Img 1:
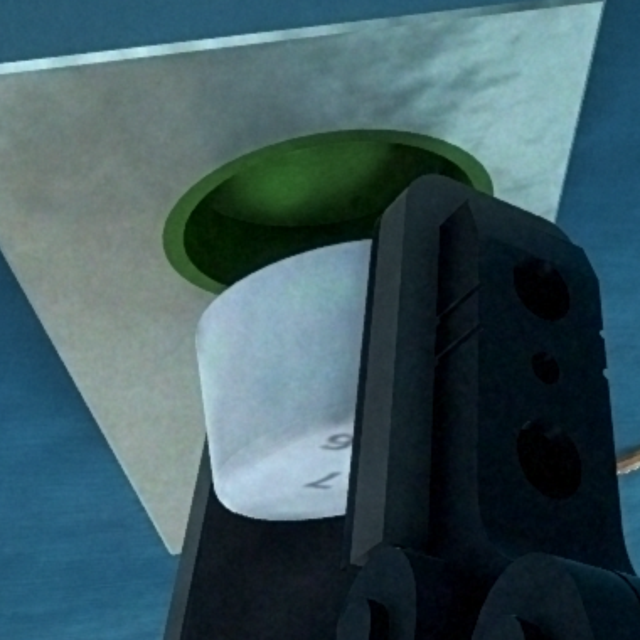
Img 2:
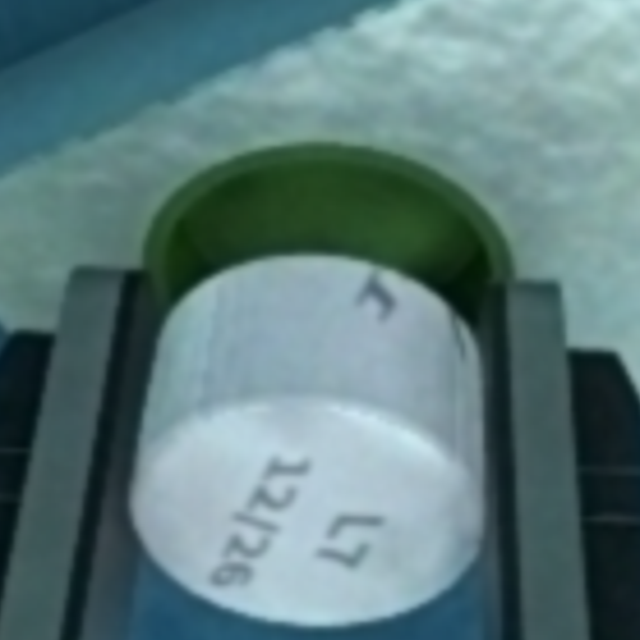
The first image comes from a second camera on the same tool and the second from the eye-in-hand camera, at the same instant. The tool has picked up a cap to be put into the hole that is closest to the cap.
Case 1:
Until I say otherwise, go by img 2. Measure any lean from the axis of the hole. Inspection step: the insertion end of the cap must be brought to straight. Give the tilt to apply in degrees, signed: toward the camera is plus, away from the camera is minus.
3°
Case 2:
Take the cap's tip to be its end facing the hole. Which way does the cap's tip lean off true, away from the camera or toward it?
Away
